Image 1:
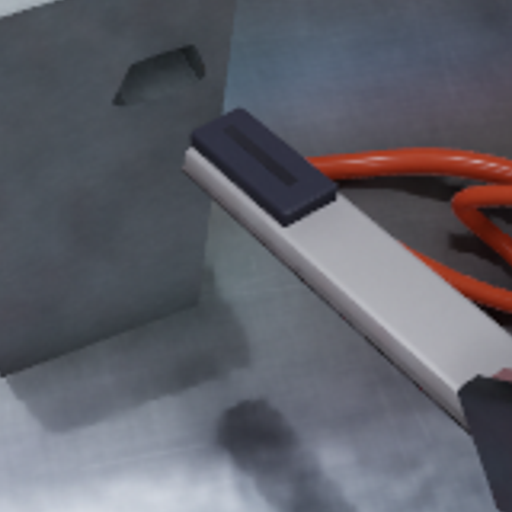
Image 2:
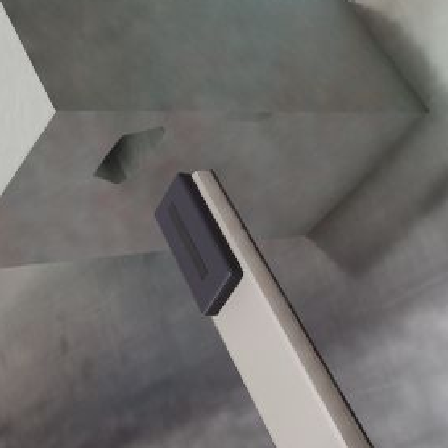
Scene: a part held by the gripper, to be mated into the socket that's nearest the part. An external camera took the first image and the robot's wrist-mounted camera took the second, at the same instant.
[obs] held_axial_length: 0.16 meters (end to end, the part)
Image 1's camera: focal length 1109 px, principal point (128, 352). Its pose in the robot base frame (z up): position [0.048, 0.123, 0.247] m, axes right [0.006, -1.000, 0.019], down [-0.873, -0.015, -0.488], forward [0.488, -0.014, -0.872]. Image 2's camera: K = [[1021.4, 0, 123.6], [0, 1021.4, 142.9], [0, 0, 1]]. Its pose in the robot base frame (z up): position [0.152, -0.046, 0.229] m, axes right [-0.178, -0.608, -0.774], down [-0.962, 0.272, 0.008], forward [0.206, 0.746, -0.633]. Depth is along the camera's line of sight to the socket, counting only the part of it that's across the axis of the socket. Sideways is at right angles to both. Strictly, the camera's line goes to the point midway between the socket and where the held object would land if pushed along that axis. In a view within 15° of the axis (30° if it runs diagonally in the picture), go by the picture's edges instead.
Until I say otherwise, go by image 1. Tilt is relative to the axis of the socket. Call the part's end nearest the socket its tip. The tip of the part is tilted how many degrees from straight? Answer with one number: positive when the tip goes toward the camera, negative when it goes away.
-7.4°

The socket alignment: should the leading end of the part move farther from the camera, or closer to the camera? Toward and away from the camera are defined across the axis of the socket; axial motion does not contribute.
closer

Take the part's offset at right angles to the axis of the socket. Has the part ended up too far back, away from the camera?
Yes

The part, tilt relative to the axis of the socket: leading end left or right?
left

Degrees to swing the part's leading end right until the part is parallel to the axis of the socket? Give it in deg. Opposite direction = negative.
13.7

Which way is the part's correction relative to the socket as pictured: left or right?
Left

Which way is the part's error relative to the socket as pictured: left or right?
Right
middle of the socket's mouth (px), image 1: (160, 75)
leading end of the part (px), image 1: (214, 136)
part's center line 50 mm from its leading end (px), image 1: (398, 296)
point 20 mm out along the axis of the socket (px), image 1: (206, 153)
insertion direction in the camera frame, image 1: [-0.40, -0.80, 0.44]
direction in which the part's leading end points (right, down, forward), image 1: [-0.54, -0.62, 0.57]
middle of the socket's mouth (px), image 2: (127, 156)
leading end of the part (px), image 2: (181, 195)
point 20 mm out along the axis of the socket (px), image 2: (168, 233)
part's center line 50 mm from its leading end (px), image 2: (285, 395)
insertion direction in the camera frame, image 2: [-0.41, -0.77, 0.49]
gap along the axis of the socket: 14.1 mm
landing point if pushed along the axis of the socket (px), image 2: (151, 142)
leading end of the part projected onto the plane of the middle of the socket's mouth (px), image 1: (181, 83)
